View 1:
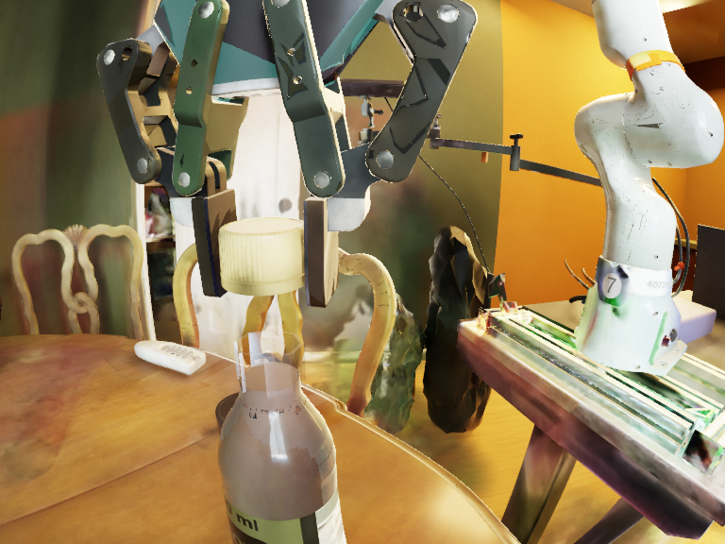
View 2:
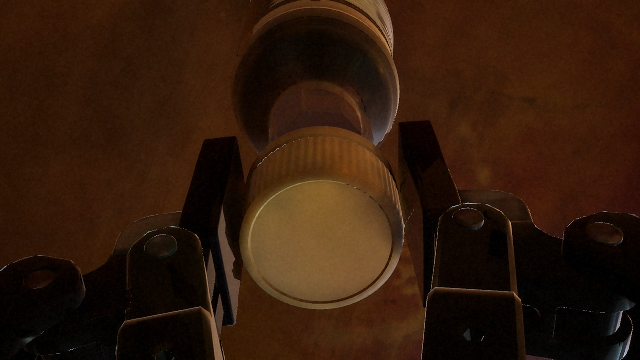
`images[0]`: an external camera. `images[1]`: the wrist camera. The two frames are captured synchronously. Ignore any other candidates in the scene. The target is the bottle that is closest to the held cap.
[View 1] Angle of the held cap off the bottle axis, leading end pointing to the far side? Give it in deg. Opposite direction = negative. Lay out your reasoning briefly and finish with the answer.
If it were straight, the held cap would be seen about 76° from end-on
It's seen about 71° from end-on
Its rear end leans 76 - 71 = 5° to the near side, so its leading end points to the far side
=> 5

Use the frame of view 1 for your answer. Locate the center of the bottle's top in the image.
(268, 342)

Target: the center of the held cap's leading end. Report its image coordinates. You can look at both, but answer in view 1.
(265, 278)

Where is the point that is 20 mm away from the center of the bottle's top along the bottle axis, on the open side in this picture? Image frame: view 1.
(266, 293)

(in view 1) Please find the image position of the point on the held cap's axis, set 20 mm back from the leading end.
(262, 225)

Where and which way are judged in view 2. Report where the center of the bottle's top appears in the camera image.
(319, 156)

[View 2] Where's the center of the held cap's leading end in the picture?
(320, 196)

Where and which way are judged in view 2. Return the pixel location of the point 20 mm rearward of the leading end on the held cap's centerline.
(322, 247)

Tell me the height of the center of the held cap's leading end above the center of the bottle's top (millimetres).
25.4 mm

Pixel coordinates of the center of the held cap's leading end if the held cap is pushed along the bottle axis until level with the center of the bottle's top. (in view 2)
(319, 156)

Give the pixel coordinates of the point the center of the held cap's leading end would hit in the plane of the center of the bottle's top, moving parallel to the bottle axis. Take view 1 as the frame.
(268, 342)
